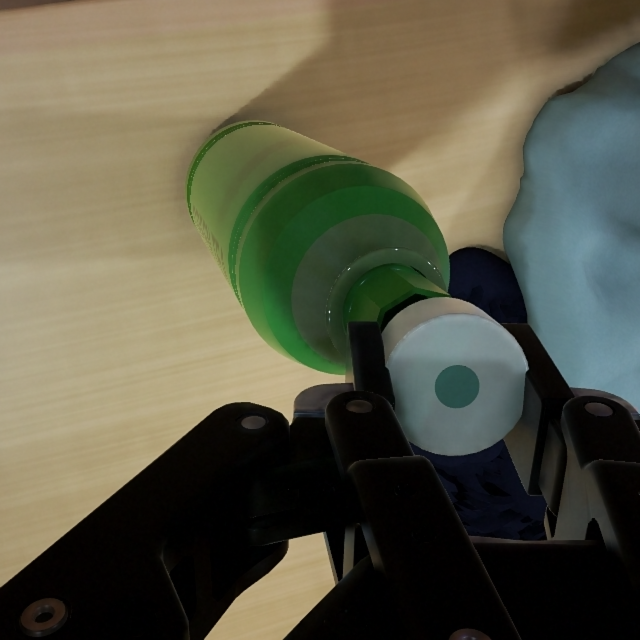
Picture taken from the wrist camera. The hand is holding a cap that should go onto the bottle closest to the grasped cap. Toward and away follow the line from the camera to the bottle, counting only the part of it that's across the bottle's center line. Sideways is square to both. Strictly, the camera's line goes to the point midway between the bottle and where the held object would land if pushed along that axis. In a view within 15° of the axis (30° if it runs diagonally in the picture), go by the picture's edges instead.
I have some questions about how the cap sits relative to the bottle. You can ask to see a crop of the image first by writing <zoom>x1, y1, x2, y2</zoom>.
<zoom>300, 260, 560, 520</zoom>
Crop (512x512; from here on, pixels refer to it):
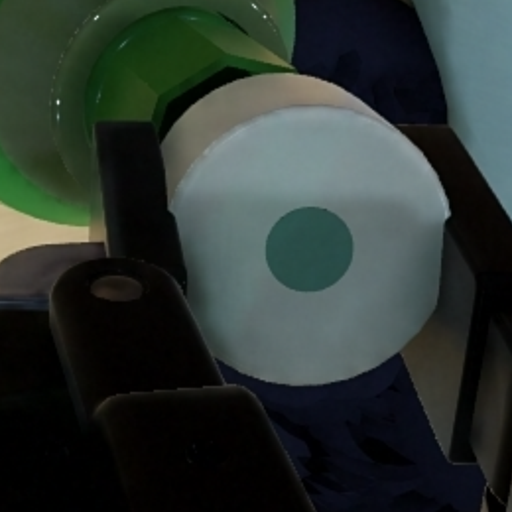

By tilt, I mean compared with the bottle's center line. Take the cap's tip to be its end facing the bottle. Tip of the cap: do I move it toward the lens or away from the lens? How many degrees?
Toward the lens, 17°

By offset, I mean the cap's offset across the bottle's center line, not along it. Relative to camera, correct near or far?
Near

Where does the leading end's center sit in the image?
(274, 199)

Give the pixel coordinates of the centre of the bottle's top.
(231, 150)

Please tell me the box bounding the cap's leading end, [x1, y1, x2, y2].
[145, 71, 403, 322]

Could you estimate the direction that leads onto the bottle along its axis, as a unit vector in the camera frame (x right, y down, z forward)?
[-0.28, -0.33, 0.90]

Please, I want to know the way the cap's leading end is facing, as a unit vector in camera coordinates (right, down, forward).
[-0.01, -0.19, 0.98]

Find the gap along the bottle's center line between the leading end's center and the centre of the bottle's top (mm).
10

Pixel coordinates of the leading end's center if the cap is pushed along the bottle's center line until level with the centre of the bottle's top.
(240, 168)

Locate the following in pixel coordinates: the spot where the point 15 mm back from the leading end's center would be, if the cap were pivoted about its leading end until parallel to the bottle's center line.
(334, 253)
